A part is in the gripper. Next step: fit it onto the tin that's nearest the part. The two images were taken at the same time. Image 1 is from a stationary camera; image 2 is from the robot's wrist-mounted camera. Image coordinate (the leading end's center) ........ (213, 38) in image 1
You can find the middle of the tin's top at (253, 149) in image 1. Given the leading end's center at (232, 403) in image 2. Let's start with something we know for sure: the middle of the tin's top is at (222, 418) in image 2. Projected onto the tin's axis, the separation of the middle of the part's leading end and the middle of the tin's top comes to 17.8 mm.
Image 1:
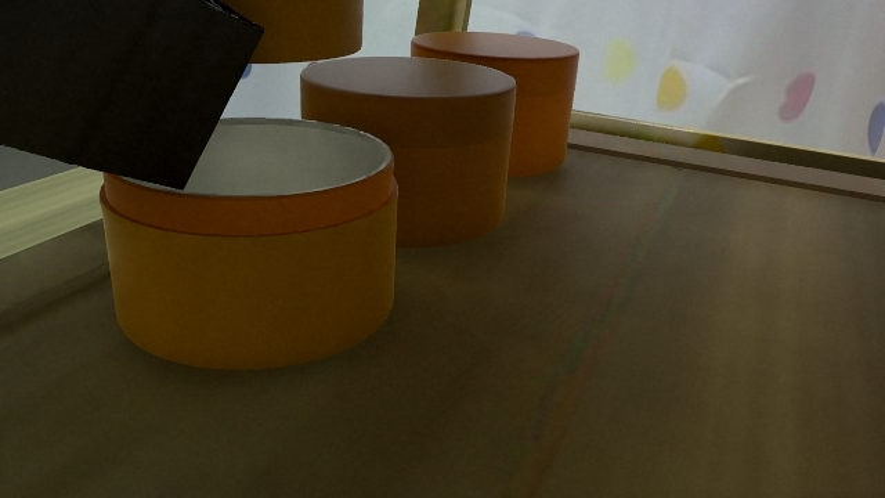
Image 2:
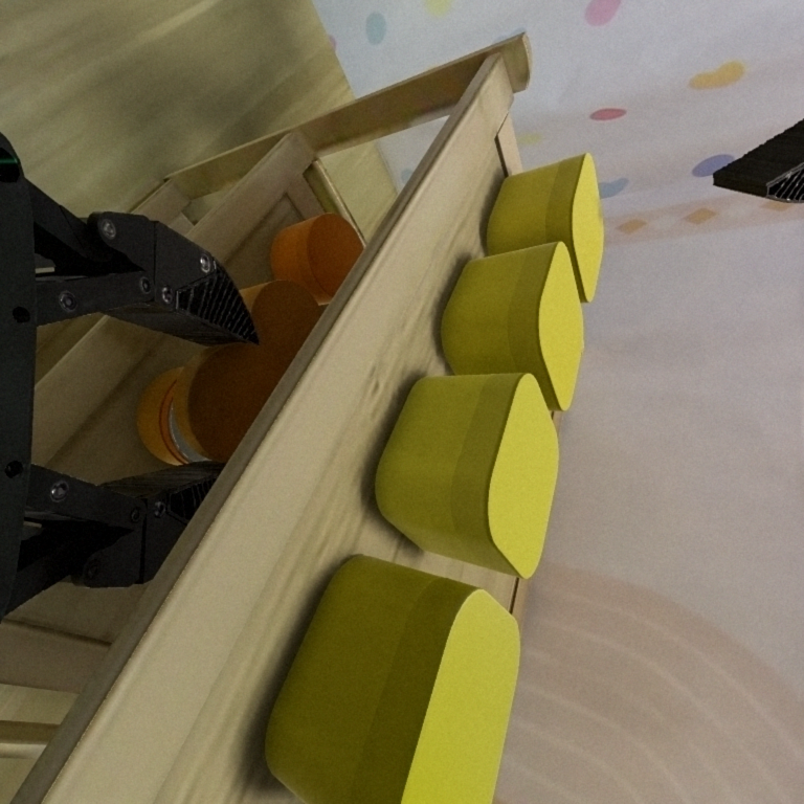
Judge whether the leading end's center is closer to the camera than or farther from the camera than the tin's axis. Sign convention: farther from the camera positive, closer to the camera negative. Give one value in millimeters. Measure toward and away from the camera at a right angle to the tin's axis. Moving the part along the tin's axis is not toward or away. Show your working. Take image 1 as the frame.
Image 1: leading end at (213, 38), tin at (253, 149)
Image 2: leading end at (232, 403), tin at (222, 418)
Let g be the gap along the axis, d the offset away from image 1's camera, and s the offset to the right in image 1
s ≈ -6.1 mm
In image 1 it looks 19.2 mm out along the axis: 0.96 g + 0.28 d + 0.01 s = 19.2
In image 2 it looks -6.9 mm across the axis (down is positive): -0.99 d - 0.11 s = -6.9
Solving: g = 17.8 mm, d = 7.6 mm
Final answer: 7.6
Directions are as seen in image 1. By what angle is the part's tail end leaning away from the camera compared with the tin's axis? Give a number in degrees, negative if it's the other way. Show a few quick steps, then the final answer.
If it were straight, the part would be seen about 81° from end-on
It's seen about 82° from end-on
Its tail end leans 82 - 81 = 1° farther from the camera, so its leading end points closer to the camera
Final answer: 1
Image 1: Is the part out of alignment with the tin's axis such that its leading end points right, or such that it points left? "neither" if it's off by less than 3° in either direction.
neither
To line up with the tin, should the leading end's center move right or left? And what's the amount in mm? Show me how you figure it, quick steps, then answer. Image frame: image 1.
Leading end at (213, 38), tin at (253, 149)
Gap along the axis ≈ 17.8 mm
Pushed straight on, it lands at (218, 137)
Its miss has a component of 35.0 px left
Scale that way ≈ 5.71 px/mm
Offset = 35.0 / 5.71 = 6.1 mm
Final answer: 6.1 mm right
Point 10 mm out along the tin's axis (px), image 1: (251, 92)
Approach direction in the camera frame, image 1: [-0.06, 0.92, 0.39]
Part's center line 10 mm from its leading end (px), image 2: (246, 403)
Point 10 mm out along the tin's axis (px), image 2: (235, 419)
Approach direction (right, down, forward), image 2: [-0.82, -0.02, 0.57]
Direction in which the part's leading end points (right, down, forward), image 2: [-0.83, 0.00, 0.56]
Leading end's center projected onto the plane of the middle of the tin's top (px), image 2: (210, 402)
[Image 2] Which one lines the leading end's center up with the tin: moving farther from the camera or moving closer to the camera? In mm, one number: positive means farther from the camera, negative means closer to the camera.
6.7
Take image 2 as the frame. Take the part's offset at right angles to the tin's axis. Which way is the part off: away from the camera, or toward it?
toward
